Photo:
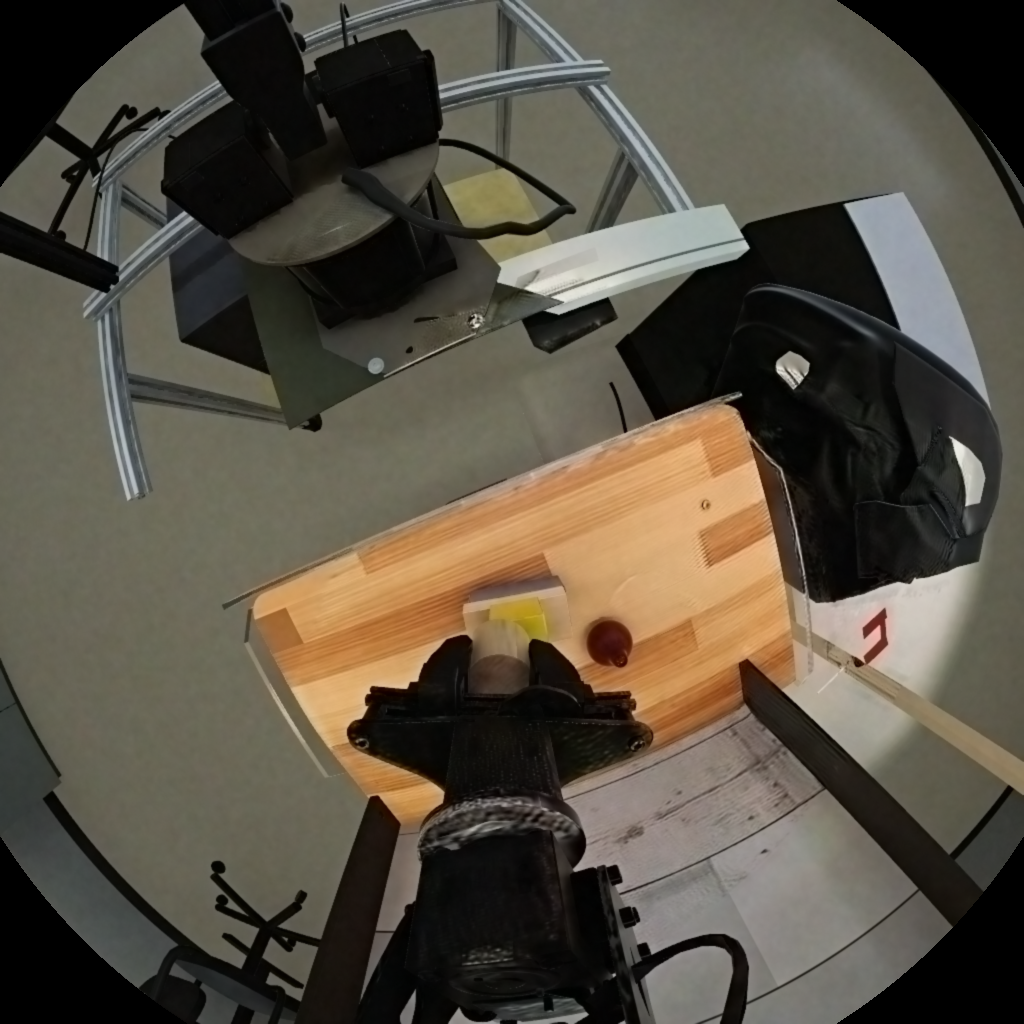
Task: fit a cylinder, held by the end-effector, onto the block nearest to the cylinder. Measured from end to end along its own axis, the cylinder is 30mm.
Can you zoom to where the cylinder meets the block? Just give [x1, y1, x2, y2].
[400, 540, 600, 740]
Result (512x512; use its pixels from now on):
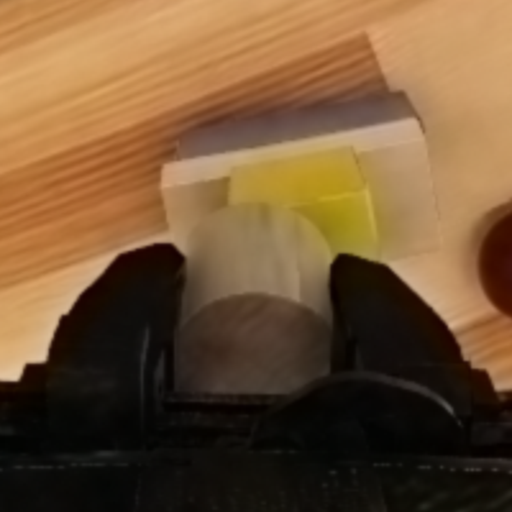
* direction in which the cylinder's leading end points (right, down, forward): [-0.03, -0.27, 0.96]
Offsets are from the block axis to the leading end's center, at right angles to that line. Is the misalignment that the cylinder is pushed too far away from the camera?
No
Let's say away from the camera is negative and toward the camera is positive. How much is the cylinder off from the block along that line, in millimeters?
+4.1 mm
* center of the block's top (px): [311, 268]
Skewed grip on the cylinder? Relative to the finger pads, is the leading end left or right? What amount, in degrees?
0°
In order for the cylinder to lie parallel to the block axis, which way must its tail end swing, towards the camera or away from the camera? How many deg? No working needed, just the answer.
9° towards
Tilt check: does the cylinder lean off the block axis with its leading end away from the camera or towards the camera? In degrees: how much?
9° towards
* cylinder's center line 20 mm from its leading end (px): [255, 327]
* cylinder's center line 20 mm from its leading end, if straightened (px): [256, 311]
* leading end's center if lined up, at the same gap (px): [313, 280]
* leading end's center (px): [255, 265]
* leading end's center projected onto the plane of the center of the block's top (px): [254, 254]
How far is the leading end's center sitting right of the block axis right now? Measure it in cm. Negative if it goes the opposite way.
-1.09
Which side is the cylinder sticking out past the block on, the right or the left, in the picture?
left
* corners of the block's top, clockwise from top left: [226, 214], [370, 187], [393, 318], [255, 344]
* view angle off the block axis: 25°
